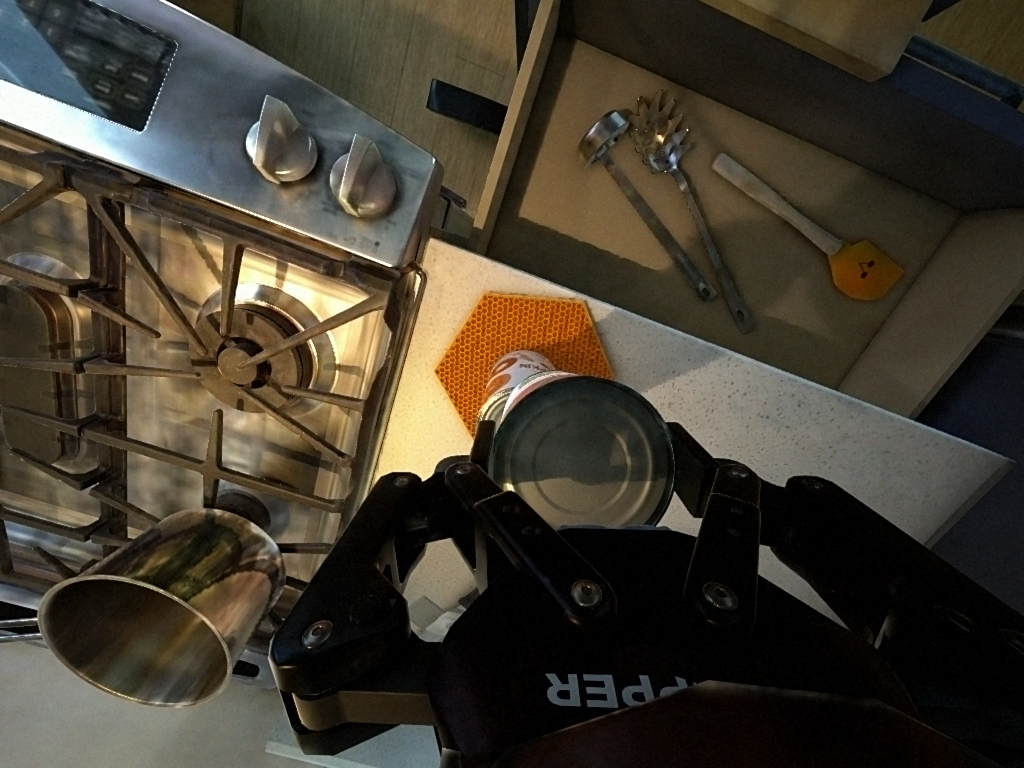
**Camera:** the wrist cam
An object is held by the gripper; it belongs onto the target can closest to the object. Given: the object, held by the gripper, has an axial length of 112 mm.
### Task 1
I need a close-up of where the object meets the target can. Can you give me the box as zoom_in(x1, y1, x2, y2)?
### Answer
zoom_in(380, 320, 720, 660)
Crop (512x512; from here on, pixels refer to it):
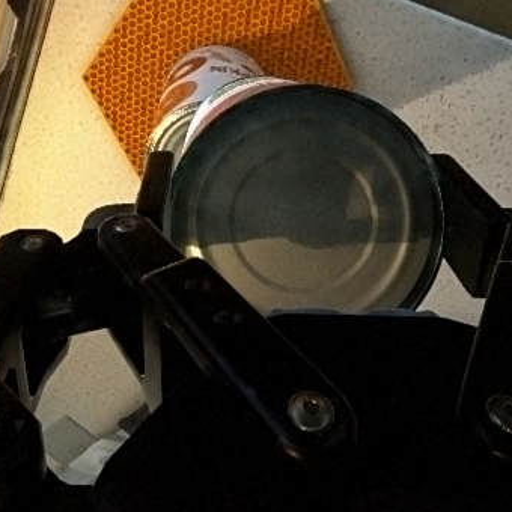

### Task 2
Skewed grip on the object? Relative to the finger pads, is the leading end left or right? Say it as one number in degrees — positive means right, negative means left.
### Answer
0

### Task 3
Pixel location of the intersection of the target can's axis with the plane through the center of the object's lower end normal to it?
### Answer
[215, 182]

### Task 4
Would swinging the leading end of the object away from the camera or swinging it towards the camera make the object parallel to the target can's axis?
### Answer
towards

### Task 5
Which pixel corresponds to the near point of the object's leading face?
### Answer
[255, 75]

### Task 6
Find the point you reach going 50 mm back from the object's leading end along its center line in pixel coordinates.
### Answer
[275, 176]

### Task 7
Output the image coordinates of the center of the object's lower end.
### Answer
[262, 154]

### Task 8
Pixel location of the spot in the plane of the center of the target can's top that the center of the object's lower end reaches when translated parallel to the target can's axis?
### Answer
[260, 143]

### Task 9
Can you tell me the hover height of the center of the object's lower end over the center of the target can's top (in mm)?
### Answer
12.9 mm

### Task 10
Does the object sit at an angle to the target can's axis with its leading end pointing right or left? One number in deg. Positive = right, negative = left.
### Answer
-2

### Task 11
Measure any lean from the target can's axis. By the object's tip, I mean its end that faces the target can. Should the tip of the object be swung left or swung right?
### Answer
It should be swung right.

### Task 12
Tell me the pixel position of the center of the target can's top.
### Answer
[215, 169]

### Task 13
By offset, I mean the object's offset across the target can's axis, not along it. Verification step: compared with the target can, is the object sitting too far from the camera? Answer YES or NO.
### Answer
NO
